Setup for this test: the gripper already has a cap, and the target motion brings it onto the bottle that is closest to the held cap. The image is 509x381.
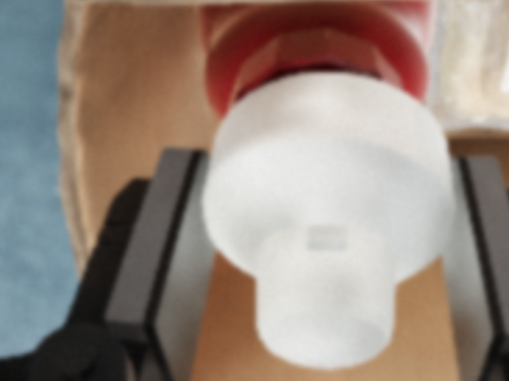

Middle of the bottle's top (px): (318, 143)
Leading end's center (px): (330, 162)
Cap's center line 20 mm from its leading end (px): (327, 254)
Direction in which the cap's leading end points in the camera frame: [-0.02, -0.65, 0.76]
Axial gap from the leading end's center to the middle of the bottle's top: 6.3 mm
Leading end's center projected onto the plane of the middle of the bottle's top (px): (329, 143)
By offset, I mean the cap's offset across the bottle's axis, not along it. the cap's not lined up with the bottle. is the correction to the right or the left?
to the left
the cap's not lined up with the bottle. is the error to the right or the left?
to the right
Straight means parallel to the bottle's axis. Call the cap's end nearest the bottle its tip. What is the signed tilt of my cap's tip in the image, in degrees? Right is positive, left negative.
4°
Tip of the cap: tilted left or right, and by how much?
Right by 4°
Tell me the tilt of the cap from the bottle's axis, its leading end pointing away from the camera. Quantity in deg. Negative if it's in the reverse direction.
-14
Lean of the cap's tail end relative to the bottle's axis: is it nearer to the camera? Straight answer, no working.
No
